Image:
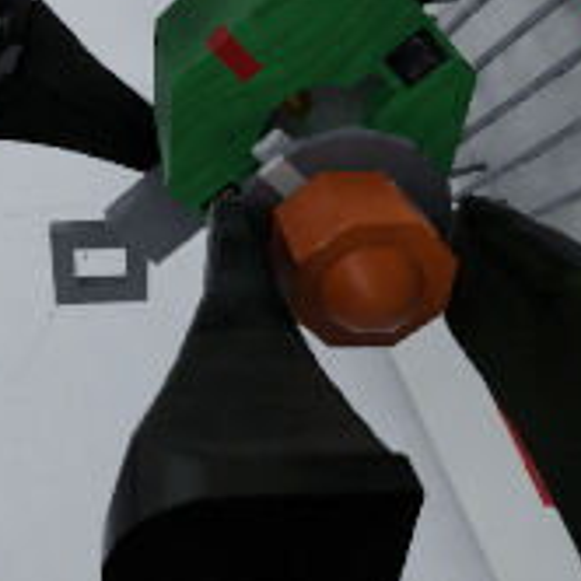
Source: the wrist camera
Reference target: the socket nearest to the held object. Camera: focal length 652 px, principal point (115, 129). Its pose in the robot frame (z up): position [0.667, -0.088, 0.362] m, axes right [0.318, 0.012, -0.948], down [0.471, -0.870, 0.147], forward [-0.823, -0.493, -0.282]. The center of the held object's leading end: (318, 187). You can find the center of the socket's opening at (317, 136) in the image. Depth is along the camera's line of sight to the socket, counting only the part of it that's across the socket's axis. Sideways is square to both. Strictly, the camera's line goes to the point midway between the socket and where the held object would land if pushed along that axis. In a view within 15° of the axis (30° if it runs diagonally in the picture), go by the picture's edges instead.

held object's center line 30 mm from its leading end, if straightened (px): (374, 289)
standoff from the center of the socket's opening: 14.0 mm
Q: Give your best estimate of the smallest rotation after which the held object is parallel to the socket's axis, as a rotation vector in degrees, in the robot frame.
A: [1, 3, -3]
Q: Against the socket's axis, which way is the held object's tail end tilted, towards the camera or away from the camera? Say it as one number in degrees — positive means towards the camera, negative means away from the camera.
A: 4
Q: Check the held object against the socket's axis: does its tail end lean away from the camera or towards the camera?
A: towards
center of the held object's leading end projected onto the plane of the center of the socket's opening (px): (298, 152)
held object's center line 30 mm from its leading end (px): (368, 281)
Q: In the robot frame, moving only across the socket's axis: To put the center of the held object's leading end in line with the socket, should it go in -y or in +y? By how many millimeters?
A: +y, 4.1 mm
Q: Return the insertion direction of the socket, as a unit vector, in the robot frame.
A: [-0.96, 0.00, -0.28]
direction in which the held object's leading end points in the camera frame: [0.00, -0.44, 0.90]
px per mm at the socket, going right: 4.6
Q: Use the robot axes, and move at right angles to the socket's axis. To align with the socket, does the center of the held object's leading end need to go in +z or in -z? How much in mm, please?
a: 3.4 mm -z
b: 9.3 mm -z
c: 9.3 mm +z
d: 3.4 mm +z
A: a
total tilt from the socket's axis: 4°
